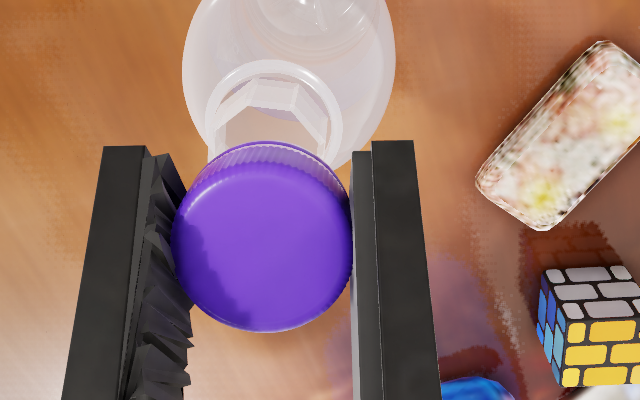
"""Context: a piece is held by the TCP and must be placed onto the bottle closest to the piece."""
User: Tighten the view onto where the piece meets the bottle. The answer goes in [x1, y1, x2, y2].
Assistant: [100, 0, 450, 350]
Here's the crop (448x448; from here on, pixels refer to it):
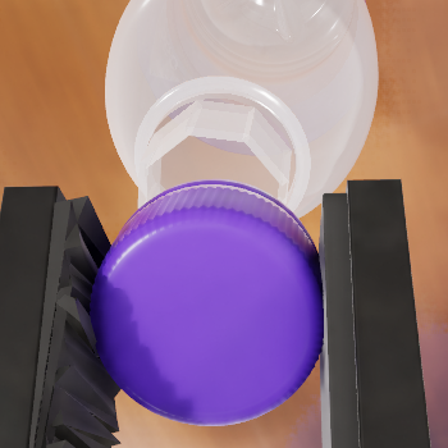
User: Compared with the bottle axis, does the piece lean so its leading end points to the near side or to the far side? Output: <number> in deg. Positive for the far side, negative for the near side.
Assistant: 9.7
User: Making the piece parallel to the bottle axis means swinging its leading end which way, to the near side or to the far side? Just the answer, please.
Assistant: Near side
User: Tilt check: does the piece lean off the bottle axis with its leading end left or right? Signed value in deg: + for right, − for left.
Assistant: -0.1
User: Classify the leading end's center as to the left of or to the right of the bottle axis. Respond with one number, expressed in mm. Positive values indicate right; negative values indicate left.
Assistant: 3.4
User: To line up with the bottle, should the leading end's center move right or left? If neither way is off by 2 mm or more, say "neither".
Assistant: Left
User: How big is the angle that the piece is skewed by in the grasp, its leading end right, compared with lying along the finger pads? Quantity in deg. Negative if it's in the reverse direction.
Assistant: -0.7
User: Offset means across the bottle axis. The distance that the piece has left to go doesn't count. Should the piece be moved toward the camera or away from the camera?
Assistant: toward the camera
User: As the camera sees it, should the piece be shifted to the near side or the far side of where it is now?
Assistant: the near side
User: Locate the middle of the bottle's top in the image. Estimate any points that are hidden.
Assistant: x=212, y=200
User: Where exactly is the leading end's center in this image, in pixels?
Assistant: x=216, y=279
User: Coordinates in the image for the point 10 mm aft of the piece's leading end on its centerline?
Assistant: x=211, y=306
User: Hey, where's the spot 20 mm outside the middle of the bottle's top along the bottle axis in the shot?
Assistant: x=195, y=261
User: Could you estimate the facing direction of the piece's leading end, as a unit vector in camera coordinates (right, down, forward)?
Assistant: [-0.01, -0.33, 0.95]
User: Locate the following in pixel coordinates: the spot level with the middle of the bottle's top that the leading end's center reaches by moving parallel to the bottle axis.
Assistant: x=226, y=231
